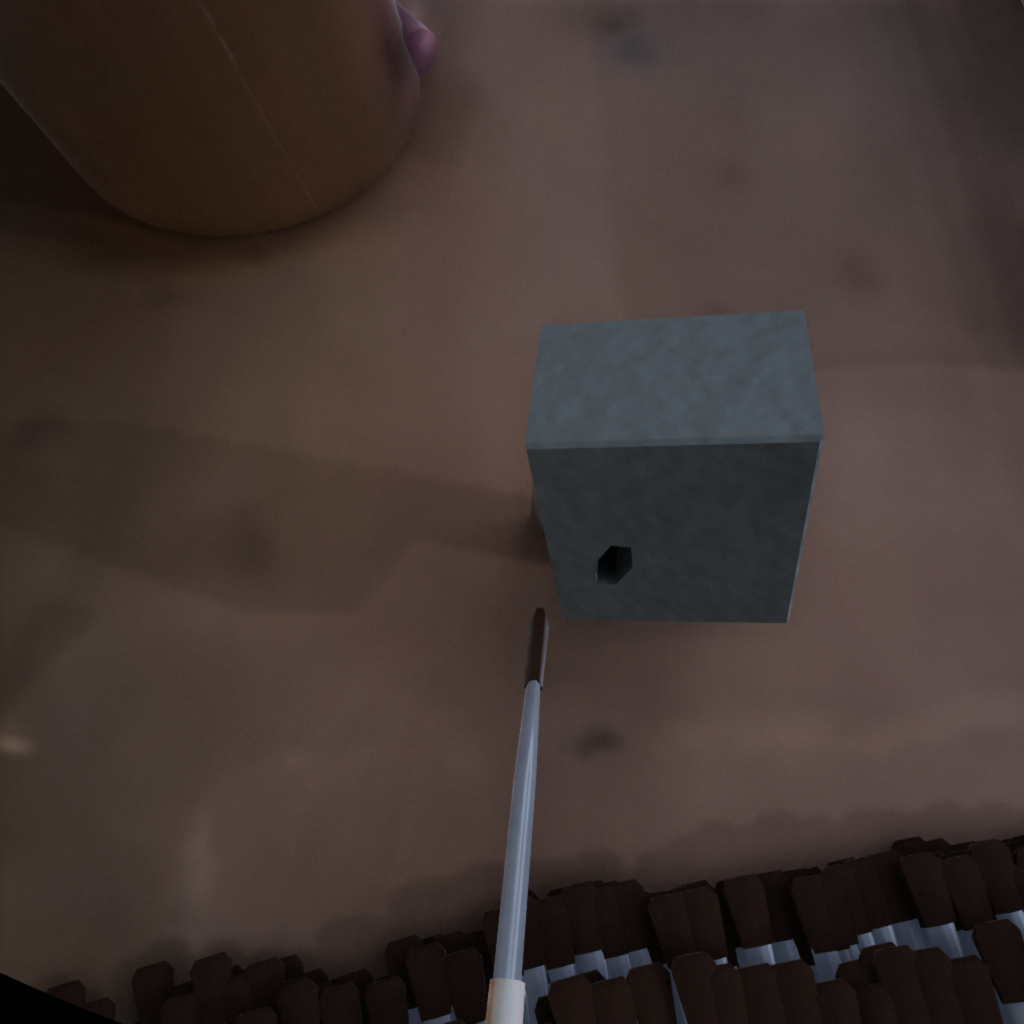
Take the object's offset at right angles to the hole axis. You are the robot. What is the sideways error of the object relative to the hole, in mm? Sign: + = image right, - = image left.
-9.1 mm
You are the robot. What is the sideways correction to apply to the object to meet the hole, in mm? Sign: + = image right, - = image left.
+9.1 mm
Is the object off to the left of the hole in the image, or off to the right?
It's off to the left.
